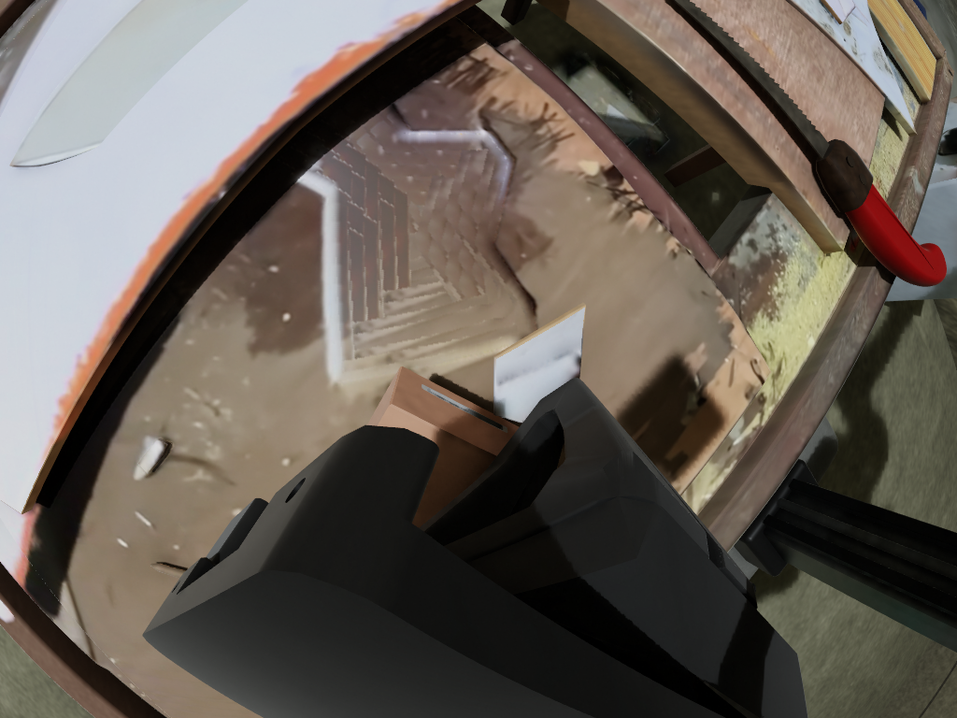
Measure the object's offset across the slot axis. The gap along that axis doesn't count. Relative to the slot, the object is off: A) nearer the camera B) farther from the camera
B
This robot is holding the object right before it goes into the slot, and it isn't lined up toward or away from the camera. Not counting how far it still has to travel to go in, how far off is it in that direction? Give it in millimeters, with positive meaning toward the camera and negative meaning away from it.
-4 mm
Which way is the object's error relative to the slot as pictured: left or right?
Right
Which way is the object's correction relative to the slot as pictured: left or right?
Left
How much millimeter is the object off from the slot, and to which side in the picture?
11 mm to the right
